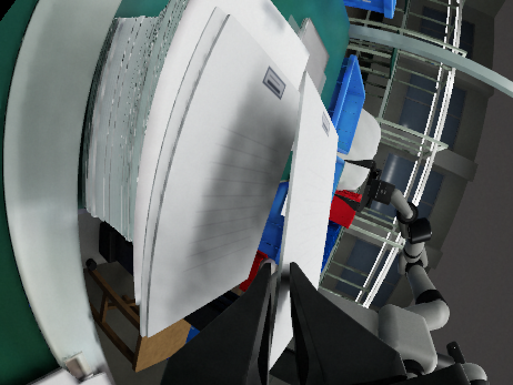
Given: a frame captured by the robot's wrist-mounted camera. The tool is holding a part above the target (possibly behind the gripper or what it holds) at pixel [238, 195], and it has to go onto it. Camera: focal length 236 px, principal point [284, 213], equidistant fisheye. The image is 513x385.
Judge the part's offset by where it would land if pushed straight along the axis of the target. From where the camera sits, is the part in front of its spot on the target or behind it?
behind
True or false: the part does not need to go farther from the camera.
True
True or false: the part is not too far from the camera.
False
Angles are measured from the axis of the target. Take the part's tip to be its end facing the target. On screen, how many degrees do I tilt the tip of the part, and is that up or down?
13°, up
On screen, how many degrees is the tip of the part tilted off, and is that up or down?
13°, down
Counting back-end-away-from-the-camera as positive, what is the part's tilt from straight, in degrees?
-3 degrees
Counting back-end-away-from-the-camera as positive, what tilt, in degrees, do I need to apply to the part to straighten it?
3 degrees
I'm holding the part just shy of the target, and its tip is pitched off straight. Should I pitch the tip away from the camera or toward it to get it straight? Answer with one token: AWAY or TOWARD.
TOWARD
